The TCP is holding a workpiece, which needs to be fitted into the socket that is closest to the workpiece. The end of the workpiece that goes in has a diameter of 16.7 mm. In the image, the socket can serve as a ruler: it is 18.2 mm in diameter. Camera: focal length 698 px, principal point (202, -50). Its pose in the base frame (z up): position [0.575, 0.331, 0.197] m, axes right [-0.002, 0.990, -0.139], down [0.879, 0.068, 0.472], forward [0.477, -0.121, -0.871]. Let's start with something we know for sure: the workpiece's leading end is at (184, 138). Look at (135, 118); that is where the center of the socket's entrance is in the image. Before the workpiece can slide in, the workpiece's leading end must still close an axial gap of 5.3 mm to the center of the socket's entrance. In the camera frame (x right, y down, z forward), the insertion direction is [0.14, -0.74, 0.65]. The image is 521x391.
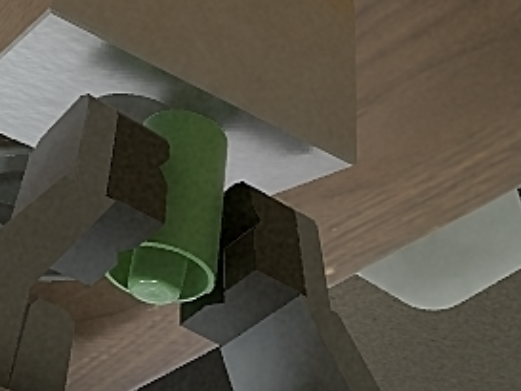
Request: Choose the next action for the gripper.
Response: Swing the workpiece's tail end 10 deg away from the camera, pivoting on its leading end. Shift the workpiece 9.2 mm left and 6.8 mm away from the camera. Then guide it straight in.
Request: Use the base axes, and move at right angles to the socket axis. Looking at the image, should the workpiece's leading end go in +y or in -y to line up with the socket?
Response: -y
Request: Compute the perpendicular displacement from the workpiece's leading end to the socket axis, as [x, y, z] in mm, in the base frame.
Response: [4.7, -10.3, -1.8]
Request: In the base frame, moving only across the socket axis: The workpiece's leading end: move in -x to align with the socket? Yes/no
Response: No
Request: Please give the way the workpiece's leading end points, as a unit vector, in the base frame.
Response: [-0.17, 0.01, -0.99]
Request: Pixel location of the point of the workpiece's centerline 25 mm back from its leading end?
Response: (155, 279)
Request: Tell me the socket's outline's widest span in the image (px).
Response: 98 px
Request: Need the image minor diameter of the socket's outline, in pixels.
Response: 45 px
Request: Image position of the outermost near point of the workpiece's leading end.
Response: (190, 110)
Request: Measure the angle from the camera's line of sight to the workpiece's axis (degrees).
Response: 54 deg
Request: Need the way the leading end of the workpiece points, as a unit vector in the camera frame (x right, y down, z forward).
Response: [0.14, -0.61, 0.78]
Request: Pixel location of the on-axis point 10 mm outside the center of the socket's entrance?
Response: (124, 170)
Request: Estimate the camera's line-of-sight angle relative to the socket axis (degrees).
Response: 63 deg
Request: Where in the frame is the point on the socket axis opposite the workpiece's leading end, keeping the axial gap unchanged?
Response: (129, 145)
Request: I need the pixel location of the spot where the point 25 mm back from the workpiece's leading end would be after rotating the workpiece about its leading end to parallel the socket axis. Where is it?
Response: (158, 291)
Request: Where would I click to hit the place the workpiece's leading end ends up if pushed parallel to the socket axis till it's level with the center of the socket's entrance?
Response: (188, 111)
